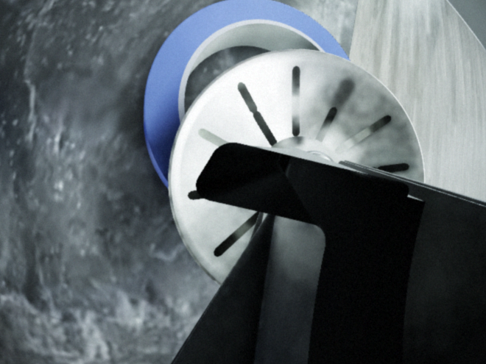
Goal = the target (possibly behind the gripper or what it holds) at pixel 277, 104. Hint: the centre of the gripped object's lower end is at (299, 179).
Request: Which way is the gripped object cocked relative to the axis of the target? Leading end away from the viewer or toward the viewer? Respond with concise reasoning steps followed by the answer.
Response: If it were straight, the gripped object would be seen about 32° from end-on
It's seen about 13° from end-on
Its tail end leans 32 - 13 = 19° toward the viewer, so its leading end points away from the viewer
Final answer: away

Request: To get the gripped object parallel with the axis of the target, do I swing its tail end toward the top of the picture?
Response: no

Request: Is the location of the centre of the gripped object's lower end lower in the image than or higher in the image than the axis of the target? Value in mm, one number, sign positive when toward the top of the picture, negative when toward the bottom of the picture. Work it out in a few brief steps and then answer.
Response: Leading end at (299, 179), target at (277, 104)
Gap along the axis ≈ 16.1 mm
Pushed straight in, it lands at (278, 180)
Its miss has a component of 73.1 px toward the bottom of the picture
Scale that way ≈ 2.47 px/mm
Offset = 73.1 / 2.47 = 29.6 mm
Final answer: -29.6

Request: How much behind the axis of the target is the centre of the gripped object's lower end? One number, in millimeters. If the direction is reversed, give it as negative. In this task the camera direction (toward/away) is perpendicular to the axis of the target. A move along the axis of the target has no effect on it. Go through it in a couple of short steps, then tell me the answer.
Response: Leading end at (299, 179), target at (277, 104)
Gap along the axis ≈ 16.1 mm
Pushed straight in, it lands at (278, 180)
Its miss has a component of 22.2 px toward the viewer
Scale that way ≈ 2.17 px/mm
Offset = 22.2 / 2.17 = 10.2 mm
Final answer: -10.2
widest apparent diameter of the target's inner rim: 179 px
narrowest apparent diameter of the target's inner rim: 157 px
